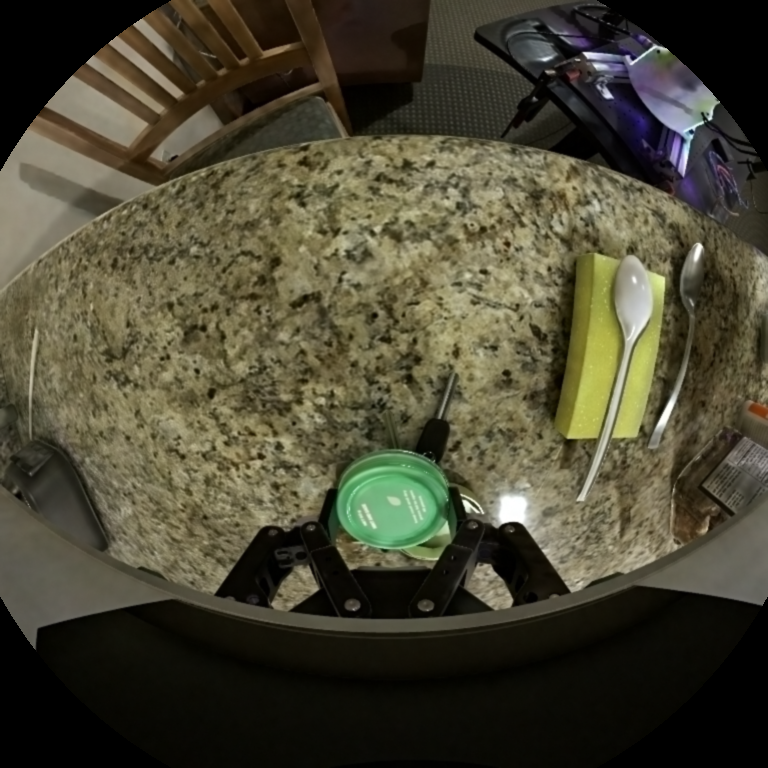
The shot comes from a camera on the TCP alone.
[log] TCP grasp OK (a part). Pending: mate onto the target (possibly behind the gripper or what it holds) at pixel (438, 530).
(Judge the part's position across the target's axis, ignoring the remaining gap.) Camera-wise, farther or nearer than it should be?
Nearer
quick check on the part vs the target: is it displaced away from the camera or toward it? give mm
toward the camera, 34.6 mm
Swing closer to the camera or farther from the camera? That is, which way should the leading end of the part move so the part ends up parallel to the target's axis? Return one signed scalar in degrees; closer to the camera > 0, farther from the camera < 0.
-1
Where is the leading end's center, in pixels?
x=393, y=497
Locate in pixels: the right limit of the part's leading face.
x=450, y=492
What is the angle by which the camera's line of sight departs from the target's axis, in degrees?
44°
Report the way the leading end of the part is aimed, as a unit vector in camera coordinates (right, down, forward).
[0.03, -0.29, 0.96]
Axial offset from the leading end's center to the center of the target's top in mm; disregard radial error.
1.4 mm
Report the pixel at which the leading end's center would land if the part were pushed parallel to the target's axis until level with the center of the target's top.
x=393, y=496
